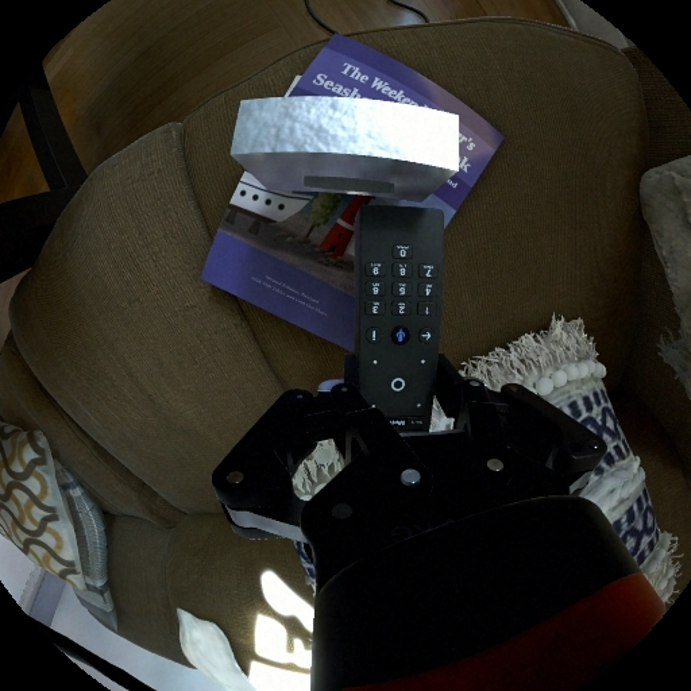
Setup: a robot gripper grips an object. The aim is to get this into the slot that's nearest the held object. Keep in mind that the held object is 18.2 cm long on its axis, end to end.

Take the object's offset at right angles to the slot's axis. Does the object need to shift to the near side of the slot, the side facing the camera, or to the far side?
near
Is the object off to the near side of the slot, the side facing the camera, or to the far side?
far
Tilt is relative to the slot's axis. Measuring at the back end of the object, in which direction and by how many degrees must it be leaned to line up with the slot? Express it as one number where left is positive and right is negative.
+5°
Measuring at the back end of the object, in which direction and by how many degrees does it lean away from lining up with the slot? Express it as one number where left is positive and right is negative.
-5°
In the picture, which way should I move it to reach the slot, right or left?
left
